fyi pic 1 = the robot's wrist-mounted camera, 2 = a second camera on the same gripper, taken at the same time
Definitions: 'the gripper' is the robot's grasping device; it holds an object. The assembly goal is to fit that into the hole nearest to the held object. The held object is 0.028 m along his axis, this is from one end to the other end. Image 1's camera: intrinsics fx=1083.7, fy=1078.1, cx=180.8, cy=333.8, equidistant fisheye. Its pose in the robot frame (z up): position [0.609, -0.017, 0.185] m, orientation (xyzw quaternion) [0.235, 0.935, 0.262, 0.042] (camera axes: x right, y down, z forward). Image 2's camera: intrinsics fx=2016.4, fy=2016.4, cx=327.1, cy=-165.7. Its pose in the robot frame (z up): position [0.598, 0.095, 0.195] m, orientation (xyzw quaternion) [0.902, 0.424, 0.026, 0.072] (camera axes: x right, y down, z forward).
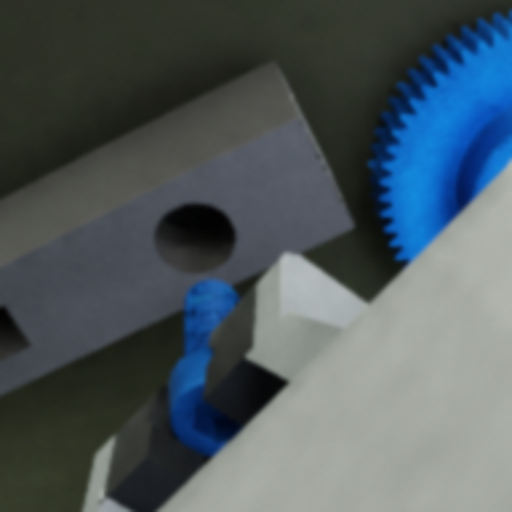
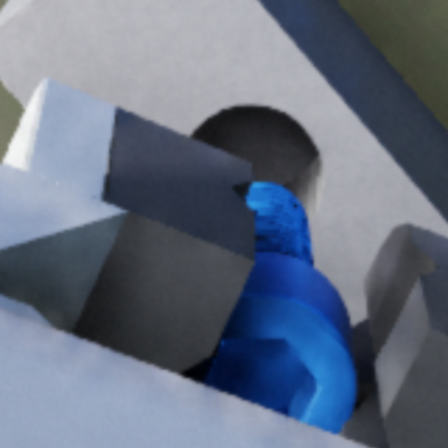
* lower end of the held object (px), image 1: [212, 301]
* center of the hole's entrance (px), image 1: [194, 239]
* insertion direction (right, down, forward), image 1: [-0.05, -0.51, 0.86]
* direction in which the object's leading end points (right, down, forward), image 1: [-0.02, -0.55, 0.83]
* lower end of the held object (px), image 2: [257, 228]
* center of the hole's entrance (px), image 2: [251, 178]
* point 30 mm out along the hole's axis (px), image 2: [229, 316]
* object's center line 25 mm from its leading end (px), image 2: [260, 370]
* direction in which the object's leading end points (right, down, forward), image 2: [-0.04, -0.17, 0.98]
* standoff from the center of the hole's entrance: 17.4 mm
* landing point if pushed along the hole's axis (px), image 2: [267, 157]
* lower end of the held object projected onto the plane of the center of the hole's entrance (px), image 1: [204, 248]
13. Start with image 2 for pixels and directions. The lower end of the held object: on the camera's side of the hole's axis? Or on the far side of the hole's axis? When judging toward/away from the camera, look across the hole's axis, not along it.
camera's side
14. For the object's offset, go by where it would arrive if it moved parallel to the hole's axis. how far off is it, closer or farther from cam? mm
closer, 2.1 mm
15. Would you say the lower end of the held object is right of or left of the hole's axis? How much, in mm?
right, 1.1 mm
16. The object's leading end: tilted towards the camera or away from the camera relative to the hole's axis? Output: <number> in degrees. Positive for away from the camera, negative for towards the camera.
0
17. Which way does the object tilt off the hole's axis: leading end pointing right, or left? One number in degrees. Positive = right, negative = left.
-3
